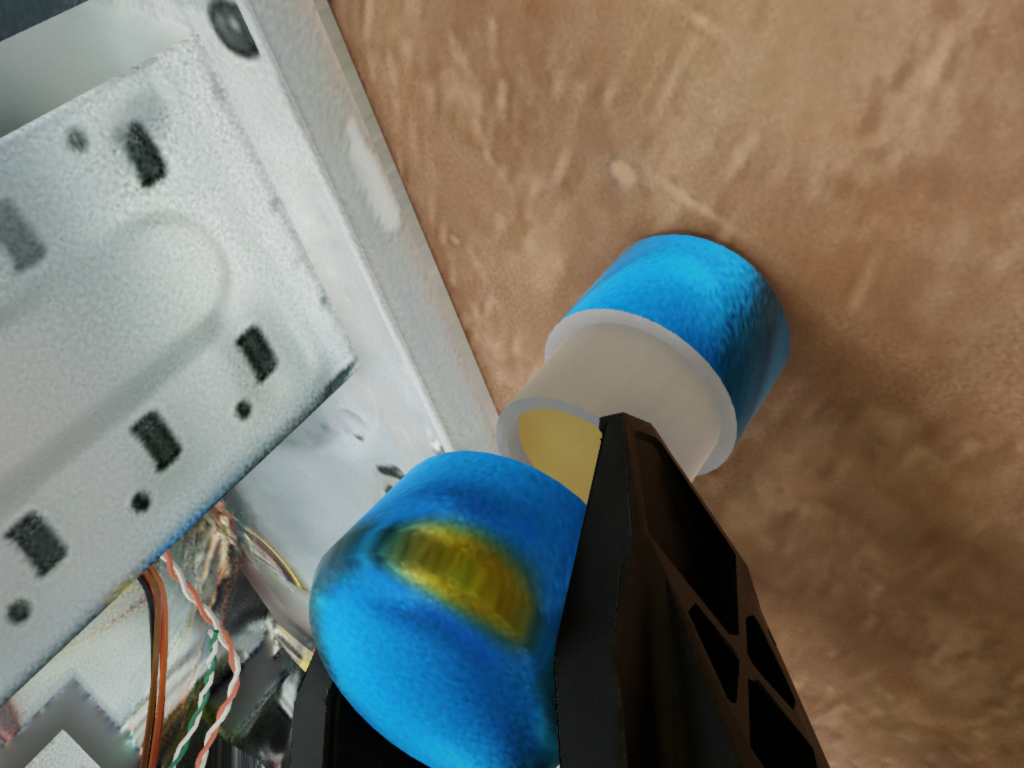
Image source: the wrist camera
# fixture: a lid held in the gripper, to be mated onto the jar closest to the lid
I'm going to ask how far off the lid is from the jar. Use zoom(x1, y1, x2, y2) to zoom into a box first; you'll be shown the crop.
zoom(340, 250, 830, 740)
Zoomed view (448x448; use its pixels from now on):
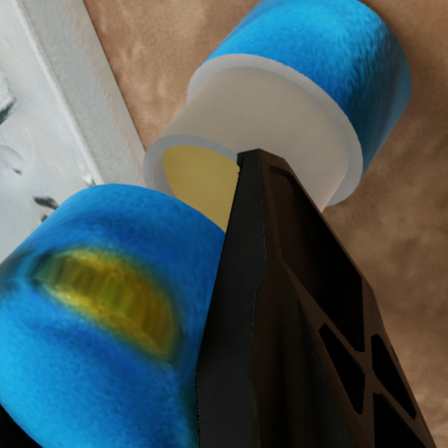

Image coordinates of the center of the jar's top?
(217, 204)

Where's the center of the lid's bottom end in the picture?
(155, 289)

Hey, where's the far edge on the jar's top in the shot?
(189, 241)

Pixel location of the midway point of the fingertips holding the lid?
(158, 189)

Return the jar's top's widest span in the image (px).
183 px

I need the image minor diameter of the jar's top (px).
100 px

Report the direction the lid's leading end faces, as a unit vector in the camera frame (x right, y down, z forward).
[0.46, -0.46, 0.76]

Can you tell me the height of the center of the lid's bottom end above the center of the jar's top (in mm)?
20.2 mm

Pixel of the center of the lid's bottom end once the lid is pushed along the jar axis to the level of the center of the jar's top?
(232, 187)

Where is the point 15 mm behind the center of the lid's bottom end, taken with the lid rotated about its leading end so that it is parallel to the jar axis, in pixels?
(88, 378)

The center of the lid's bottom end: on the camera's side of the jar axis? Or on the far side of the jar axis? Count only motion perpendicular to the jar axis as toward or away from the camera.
Camera's side

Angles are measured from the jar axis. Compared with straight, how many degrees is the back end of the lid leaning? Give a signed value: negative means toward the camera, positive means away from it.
-14.6°

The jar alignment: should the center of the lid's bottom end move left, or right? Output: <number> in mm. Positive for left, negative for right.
0.2

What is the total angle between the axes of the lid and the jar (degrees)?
14.6 deg
